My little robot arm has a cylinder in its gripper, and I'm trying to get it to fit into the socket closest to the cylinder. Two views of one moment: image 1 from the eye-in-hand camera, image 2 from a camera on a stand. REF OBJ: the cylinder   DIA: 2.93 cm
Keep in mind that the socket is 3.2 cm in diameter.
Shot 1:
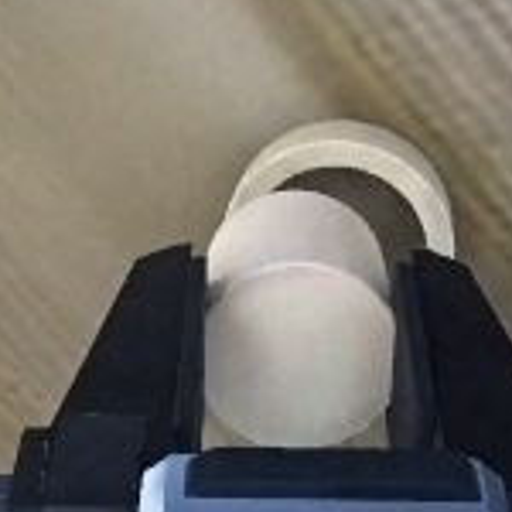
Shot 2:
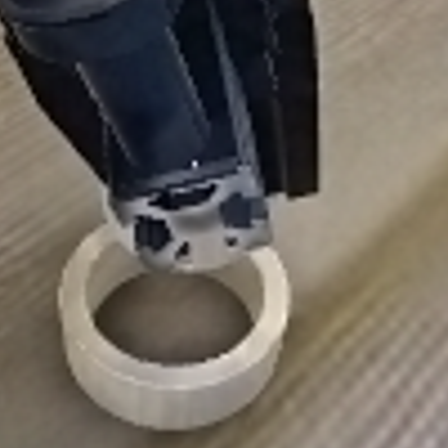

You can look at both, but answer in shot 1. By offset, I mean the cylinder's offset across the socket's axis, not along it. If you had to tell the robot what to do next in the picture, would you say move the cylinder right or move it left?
I'd say move it right.

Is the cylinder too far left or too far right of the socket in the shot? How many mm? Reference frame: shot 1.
Left, 6.2 mm

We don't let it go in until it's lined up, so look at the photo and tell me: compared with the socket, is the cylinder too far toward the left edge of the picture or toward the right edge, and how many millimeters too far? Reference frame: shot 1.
Toward the left edge, 6.2 mm

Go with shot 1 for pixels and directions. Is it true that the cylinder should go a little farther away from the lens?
Yes

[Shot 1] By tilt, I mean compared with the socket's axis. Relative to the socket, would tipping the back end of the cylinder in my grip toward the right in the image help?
No

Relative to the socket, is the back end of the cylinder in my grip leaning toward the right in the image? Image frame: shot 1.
Yes
